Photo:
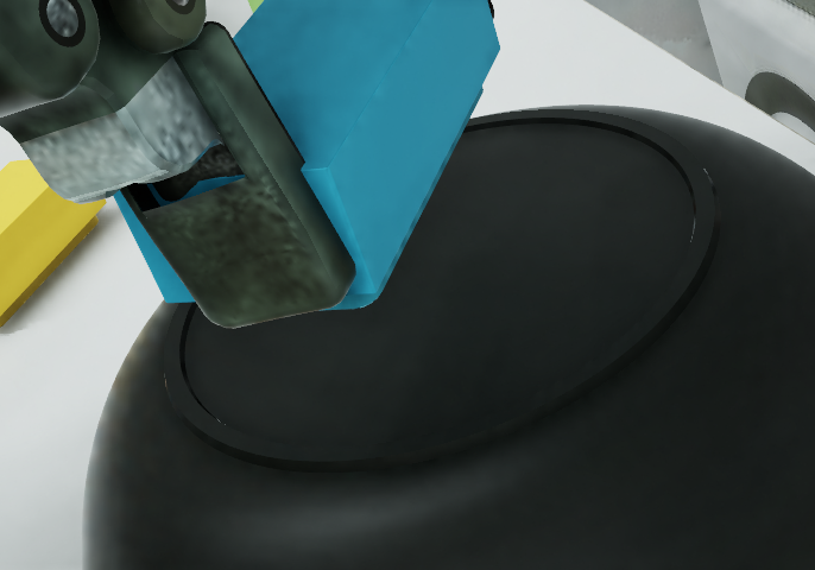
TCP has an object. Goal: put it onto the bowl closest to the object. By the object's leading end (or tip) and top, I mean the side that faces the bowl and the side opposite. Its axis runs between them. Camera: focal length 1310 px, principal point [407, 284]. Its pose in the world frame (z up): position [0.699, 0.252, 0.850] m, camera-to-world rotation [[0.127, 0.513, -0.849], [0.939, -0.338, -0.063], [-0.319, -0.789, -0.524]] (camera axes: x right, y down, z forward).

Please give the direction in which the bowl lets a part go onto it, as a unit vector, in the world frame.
[0.00, 0.00, -1.00]

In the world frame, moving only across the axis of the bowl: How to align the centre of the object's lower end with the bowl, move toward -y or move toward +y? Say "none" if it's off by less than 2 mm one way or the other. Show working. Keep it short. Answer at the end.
Move to the right ≈ 6.3 mm, along [-0.07, 1.00, 0.00]
Move away from the viewer ≈ 9.4 mm, along [-1.00, -0.07, 0.00]
y: 6.3 × 1.0 + 9.4 × -0.07 = 5.6 mm
Final answer: +y

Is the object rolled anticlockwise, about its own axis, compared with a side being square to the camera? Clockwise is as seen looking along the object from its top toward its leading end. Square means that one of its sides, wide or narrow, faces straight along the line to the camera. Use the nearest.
no

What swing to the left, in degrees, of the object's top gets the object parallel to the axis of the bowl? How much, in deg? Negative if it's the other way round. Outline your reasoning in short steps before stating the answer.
Leading end at [357, 191]
20 mm back along its center line: [314, 75]
If it were straight, that would be at [309, 75]
The difference has a component of 4.3 px to the right
At about 6.99 px/mm, that's 4.3 / 6.99 = 0.6 mm
Its top leans asin(0.6 / 20) = 2° that way, so its leading end points to the left
Final answer: 2

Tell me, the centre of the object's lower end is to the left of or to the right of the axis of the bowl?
left

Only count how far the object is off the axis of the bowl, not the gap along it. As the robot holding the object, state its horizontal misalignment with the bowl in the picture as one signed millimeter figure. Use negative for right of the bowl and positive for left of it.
+6.3 mm

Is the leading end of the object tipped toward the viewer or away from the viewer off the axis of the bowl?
away

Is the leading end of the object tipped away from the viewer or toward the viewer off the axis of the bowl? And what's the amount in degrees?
2 deg away

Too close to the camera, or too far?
Too close.

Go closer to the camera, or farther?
Farther.
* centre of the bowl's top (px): [429, 264]
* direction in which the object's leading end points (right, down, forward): [0.29, 0.79, 0.55]
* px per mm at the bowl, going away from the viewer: 3.1
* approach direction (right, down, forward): [0.32, 0.79, 0.52]
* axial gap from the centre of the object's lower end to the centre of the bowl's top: 22.5 mm
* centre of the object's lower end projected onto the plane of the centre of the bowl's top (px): [404, 307]
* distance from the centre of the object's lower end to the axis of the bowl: 11.3 mm
